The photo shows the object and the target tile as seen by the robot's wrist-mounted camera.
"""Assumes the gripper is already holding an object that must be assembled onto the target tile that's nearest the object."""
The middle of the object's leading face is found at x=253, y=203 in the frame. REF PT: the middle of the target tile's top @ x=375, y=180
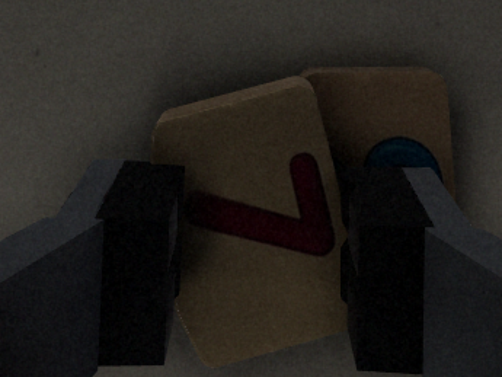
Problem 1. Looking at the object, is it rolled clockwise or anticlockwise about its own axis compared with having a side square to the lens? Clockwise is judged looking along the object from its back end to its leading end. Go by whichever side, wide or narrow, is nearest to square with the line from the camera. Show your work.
Across its leading end, its midline runs from x=169, y=226 to x=336, y=180
Square to the camera, that would run from x=166, y=202 to x=339, y=204
So it's rolled about 15° anticlockwise
Answer: Anticlockwise
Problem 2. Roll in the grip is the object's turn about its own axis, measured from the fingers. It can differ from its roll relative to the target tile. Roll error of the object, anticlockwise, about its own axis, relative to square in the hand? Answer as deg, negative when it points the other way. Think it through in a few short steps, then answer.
Across its leading end, its midline runs from x=169, y=226 to x=336, y=180
Square in the fingers, that would run from x=167, y=200 to x=339, y=205
So it's rolled about 16° anticlockwise
Answer: +16
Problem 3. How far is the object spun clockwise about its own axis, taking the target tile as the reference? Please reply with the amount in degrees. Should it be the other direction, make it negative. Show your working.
Across its leading end, its midline runs from x=169, y=226 to x=336, y=180
Matched to the target tile, that would run from x=166, y=204 to x=339, y=202
So it's rolled about 14° anticlockwise
Answer: -14
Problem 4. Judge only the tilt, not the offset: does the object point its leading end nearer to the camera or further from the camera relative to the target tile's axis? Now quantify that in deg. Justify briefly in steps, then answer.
If it were straight, the object would be seen about 22° from end-on
It's seen about 27° from end-on
Its back end leans 27 - 22 = 5° further from the camera, so its leading end points nearer to the camera
Answer: 5 degrees nearer
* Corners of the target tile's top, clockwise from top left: x=291, y=72, x=447, y=70, x=465, y=297, x=296, y=301
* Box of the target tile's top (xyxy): [291, 70, 465, 301]
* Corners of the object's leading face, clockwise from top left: x=145, y=115, x=308, y=71, x=365, y=295, x=194, y=343
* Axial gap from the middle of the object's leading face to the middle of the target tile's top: 4.2 mm
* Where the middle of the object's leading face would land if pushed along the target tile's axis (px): x=253, y=192
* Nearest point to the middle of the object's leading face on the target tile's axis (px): x=381, y=190
